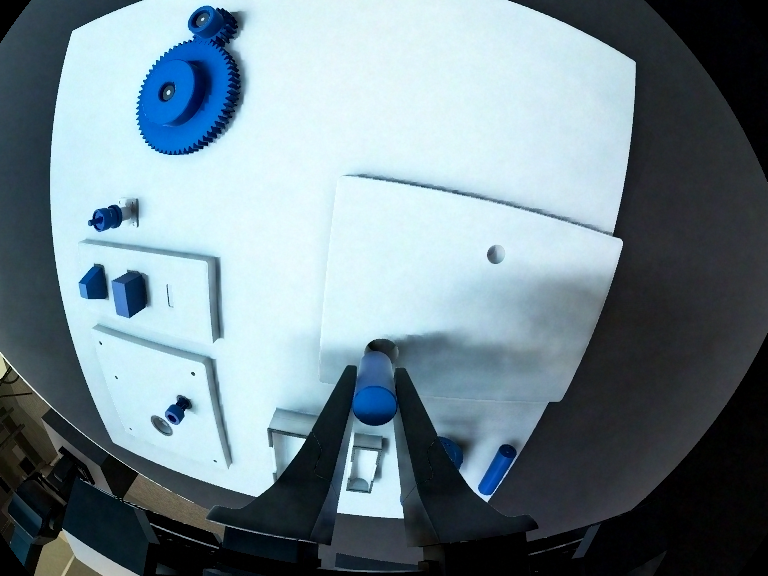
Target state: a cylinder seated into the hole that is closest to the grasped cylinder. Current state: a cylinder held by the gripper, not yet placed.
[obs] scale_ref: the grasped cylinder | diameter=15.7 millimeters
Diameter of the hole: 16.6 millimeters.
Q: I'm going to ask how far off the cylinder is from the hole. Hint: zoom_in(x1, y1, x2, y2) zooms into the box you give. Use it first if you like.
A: zoom_in(290, 330, 470, 510)
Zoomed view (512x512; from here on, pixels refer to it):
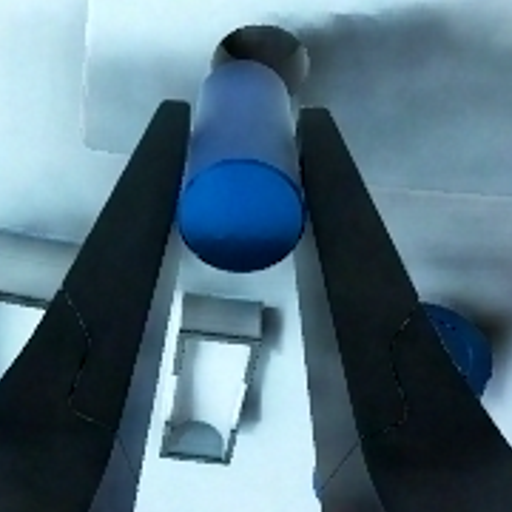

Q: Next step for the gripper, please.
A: Swing the cylinder's rear end 17° away from the camera, pivoting on its leading end. Shift the cylinder 2.7 mm right and 5.0 mm towards the camera. Then guide it straight in.
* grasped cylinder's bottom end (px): (243, 102)
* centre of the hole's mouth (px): (260, 66)
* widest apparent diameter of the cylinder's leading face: 90 px
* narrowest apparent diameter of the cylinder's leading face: 85 px
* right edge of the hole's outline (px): (308, 67)
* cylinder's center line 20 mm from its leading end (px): (242, 140)
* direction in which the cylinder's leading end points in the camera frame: [-0.02, -0.05, 1.00]
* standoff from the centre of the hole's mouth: 4.1 mm
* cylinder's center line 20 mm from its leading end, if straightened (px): (240, 174)
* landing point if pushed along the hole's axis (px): (244, 89)
